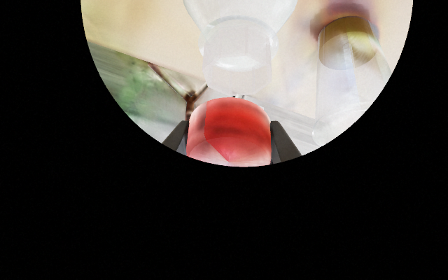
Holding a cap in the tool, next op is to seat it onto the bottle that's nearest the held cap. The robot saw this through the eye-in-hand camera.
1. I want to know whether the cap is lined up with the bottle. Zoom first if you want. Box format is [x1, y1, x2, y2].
[120, 0, 320, 200]
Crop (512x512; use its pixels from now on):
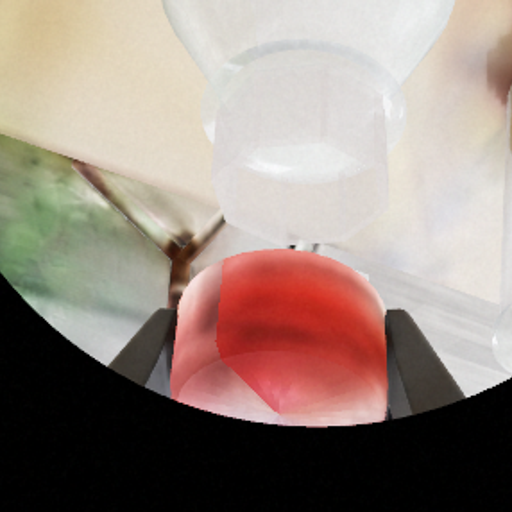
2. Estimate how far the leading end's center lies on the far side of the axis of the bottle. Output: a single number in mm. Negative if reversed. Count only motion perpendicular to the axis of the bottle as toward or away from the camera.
+13.5
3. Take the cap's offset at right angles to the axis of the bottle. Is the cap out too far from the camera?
Yes
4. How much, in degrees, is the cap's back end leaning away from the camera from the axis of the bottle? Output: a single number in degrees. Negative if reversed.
-10
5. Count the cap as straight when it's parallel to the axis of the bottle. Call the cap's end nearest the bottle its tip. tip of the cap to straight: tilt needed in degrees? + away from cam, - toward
-10°
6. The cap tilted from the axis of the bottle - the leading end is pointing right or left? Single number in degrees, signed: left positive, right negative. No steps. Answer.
0
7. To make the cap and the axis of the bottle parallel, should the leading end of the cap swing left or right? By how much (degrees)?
0 deg
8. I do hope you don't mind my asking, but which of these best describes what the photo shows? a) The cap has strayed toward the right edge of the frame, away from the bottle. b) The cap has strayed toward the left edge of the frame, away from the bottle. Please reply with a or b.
b
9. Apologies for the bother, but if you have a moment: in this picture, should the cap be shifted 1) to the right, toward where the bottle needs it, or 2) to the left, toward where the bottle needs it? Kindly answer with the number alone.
1
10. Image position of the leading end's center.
(282, 323)
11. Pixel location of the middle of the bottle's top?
(300, 195)
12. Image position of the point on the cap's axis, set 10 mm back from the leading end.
(280, 374)
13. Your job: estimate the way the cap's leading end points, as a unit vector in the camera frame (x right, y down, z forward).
[0.03, -0.79, 0.61]
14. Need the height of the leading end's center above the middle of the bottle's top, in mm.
14.2
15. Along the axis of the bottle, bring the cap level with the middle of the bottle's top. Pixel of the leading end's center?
(284, 246)
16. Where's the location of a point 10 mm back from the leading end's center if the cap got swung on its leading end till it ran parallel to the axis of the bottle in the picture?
(280, 381)
